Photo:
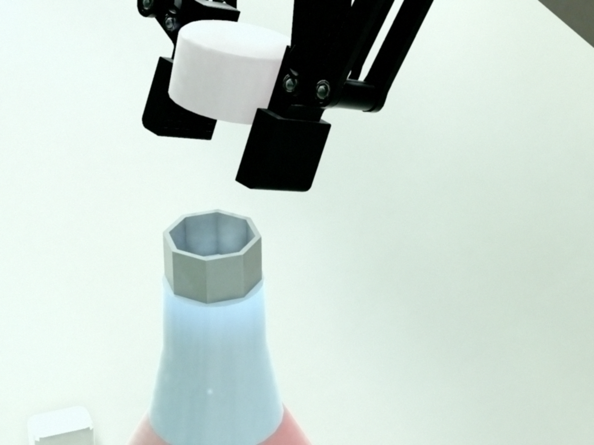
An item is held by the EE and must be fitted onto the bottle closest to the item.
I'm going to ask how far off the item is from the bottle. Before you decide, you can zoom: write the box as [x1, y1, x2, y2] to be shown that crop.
[20, 0, 390, 370]
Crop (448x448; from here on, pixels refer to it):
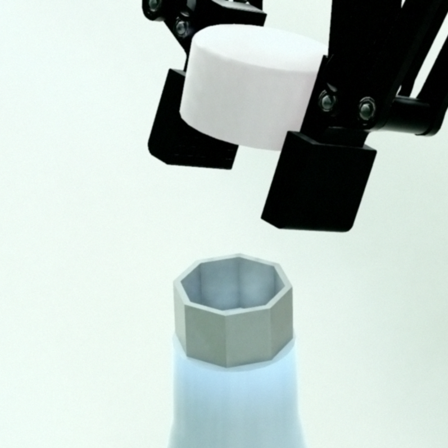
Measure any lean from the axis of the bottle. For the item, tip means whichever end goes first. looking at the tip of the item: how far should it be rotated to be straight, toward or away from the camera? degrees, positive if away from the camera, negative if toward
+9°
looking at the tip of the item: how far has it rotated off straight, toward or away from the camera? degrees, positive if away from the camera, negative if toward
-9°
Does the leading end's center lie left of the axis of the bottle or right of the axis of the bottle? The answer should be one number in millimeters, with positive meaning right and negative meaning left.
5.3
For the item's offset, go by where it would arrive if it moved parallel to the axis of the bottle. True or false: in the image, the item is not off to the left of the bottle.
True
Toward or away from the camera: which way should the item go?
Away from the camera
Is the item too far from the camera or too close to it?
Too close to the camera, by 0.8 mm.
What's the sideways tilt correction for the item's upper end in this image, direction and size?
Left, 11°
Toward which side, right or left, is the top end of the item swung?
right
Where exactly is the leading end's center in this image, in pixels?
(254, 123)
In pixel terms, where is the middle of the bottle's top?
(232, 283)
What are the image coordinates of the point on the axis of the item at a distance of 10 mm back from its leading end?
(263, 75)
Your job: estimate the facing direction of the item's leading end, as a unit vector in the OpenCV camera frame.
[-0.18, 0.91, 0.36]
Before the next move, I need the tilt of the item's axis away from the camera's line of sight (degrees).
72
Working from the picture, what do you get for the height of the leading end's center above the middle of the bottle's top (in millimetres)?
37.3
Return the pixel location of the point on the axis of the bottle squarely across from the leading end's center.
(228, 122)
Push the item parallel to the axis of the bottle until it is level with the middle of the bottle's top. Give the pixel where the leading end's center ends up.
(258, 285)
